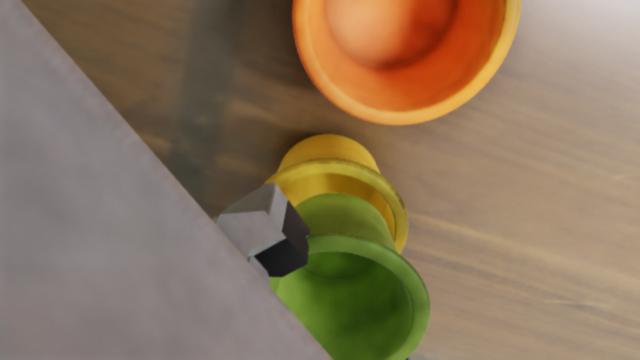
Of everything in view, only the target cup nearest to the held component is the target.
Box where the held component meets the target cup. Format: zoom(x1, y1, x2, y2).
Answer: zoom(210, 120, 450, 360)
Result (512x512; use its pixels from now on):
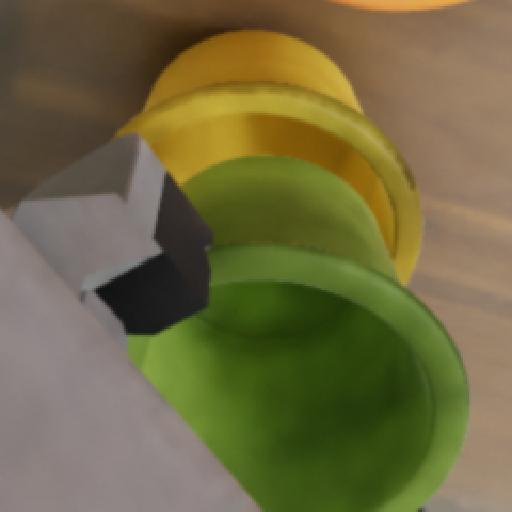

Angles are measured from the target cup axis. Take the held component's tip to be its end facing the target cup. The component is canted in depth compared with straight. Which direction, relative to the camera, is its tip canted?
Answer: Away from the camera

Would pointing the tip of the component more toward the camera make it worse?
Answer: No

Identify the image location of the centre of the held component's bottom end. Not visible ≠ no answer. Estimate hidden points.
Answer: [265, 253]

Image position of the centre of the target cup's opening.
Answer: [250, 241]

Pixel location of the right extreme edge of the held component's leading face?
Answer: [381, 254]

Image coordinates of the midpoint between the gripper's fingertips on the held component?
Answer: [264, 379]

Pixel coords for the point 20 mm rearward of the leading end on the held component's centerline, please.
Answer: [264, 333]

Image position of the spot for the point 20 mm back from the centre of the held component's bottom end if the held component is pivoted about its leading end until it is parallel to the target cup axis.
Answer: [265, 340]

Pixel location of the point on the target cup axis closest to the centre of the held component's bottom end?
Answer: [250, 253]

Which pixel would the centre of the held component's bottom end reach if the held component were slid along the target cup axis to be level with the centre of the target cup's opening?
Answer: [265, 240]
